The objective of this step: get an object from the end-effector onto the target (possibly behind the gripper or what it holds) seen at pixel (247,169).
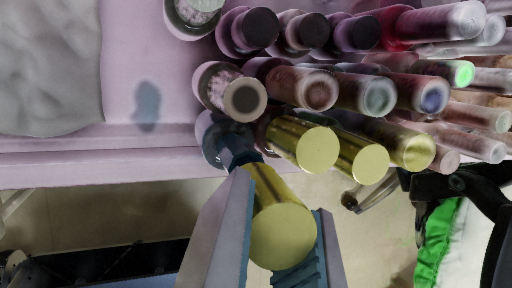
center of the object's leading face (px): (253,188)
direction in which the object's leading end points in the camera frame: [-0.22, -0.24, 0.95]
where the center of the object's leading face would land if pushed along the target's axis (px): (246,177)
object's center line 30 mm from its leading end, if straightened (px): (282,230)
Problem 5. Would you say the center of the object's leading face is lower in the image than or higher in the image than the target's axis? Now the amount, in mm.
lower, 3.4 mm
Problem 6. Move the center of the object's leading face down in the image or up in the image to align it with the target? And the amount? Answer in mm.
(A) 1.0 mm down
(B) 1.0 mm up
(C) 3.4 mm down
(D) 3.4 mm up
D
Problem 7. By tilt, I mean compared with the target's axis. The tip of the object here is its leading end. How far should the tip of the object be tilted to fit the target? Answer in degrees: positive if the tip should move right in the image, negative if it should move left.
-3°
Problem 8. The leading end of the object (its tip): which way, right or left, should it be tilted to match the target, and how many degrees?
Left, 3°
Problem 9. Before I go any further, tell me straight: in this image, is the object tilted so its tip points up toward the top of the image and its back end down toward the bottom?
No
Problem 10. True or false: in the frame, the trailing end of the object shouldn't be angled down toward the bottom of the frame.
False
